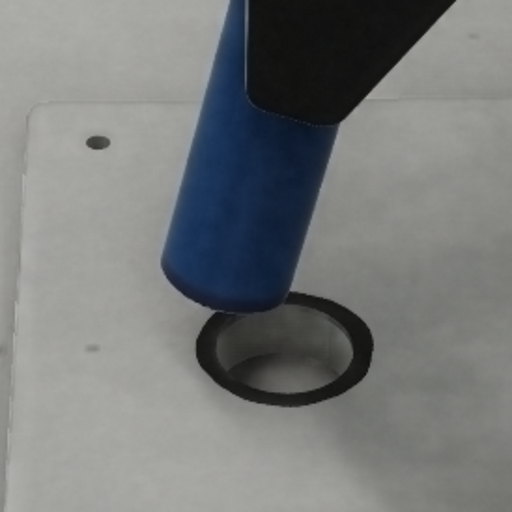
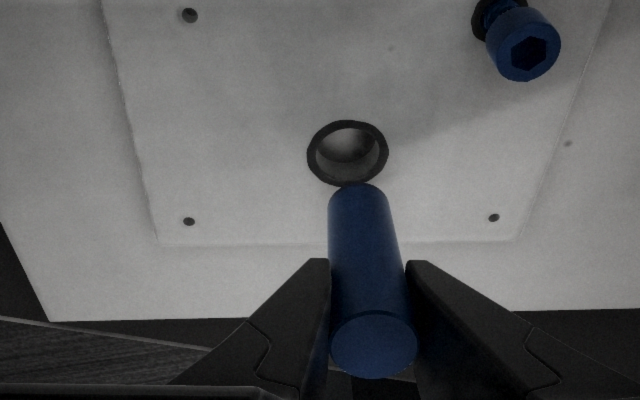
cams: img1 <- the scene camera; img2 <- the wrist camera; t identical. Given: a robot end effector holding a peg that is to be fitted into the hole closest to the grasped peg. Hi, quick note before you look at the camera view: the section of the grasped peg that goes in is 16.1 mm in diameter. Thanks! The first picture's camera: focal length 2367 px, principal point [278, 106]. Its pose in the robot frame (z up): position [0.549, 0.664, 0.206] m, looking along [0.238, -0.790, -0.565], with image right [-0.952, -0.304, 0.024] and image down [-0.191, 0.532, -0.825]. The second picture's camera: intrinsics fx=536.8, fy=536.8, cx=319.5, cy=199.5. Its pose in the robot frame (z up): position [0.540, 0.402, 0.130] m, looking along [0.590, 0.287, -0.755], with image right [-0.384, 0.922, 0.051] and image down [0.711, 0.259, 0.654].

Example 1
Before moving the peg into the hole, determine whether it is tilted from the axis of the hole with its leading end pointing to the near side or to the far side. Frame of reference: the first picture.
near side

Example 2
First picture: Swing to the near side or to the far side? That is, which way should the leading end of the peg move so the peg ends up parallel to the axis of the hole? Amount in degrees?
far side, 5°

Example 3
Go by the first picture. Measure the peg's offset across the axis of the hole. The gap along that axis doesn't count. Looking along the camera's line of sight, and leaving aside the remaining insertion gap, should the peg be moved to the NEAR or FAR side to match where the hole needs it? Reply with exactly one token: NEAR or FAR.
FAR

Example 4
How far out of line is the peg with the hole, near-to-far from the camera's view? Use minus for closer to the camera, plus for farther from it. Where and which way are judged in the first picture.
-2.5 mm

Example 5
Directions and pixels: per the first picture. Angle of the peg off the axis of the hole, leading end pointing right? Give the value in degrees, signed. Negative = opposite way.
-13

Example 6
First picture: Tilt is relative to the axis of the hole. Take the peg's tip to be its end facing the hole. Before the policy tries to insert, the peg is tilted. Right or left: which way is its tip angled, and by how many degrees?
Left, 13 degrees

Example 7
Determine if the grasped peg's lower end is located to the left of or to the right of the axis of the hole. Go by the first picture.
left
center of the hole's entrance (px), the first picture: [284, 347]
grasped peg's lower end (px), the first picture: [224, 276]
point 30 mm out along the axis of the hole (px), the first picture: [291, 151]
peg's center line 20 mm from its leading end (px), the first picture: [264, 137]
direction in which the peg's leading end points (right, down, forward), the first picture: [-0.25, 0.84, 0.48]
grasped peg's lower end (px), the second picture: [358, 209]
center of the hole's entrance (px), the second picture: [347, 155]
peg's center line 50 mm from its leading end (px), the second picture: [374, 346]
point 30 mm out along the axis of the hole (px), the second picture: [360, 234]
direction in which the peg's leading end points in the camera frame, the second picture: [0.01, -0.47, 0.89]
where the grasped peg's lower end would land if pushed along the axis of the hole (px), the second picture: [353, 178]
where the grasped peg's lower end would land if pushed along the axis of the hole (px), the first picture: [223, 359]

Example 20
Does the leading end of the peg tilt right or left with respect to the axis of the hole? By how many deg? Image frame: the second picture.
right, 1°

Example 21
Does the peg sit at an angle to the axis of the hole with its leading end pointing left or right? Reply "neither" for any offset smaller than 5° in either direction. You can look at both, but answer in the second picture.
neither
